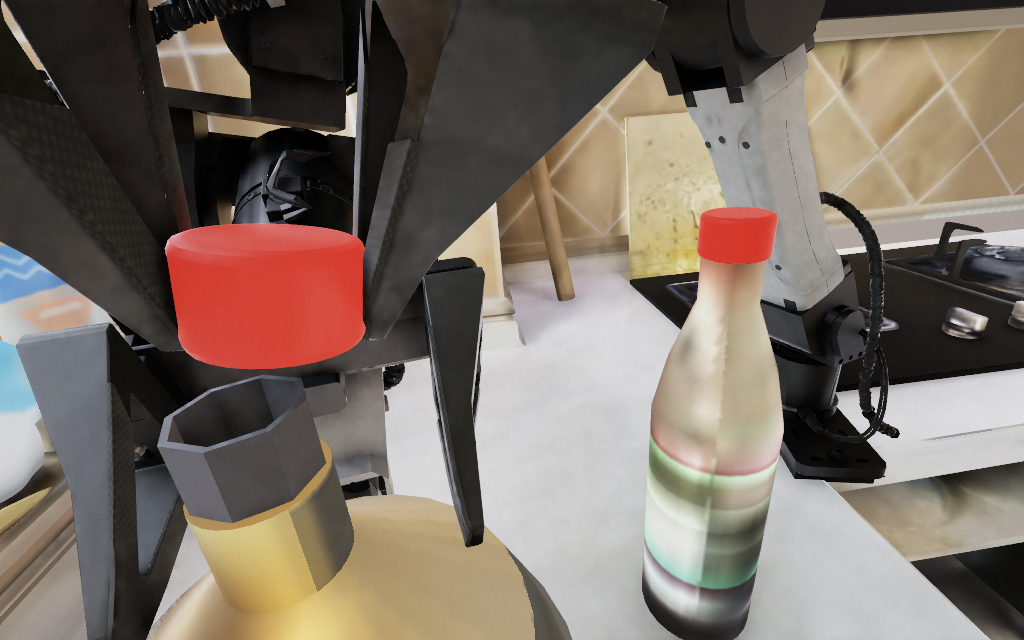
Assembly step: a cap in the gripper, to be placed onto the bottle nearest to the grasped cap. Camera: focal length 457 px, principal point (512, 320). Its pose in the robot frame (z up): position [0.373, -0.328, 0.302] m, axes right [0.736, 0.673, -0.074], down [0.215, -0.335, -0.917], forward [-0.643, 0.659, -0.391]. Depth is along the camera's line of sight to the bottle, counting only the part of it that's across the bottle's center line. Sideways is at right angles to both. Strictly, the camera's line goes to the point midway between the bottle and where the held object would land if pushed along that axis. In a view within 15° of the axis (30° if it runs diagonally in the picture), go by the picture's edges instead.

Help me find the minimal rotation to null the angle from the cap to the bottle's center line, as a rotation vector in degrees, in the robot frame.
[9, -4, 0]
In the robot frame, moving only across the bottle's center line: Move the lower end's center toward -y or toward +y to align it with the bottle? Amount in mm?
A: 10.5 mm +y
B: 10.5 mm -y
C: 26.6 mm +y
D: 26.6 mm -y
B
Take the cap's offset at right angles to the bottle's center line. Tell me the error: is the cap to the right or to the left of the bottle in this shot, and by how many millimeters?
To the right, 10.9 millimeters
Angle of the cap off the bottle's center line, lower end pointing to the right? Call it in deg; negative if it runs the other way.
-10
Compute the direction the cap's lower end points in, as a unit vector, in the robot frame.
[-0.08, -0.16, -0.98]
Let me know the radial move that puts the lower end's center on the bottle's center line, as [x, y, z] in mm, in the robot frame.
[-2.9, -10.5, 0.0]
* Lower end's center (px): (280, 337)
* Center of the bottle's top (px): (236, 408)
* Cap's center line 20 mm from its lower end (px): (272, 235)
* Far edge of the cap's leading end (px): (268, 313)
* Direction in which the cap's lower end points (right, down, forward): [-0.09, 0.94, 0.32]
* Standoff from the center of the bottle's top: 11.8 mm
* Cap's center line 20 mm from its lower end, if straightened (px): (250, 236)
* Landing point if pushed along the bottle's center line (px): (296, 389)
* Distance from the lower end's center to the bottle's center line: 10.9 mm
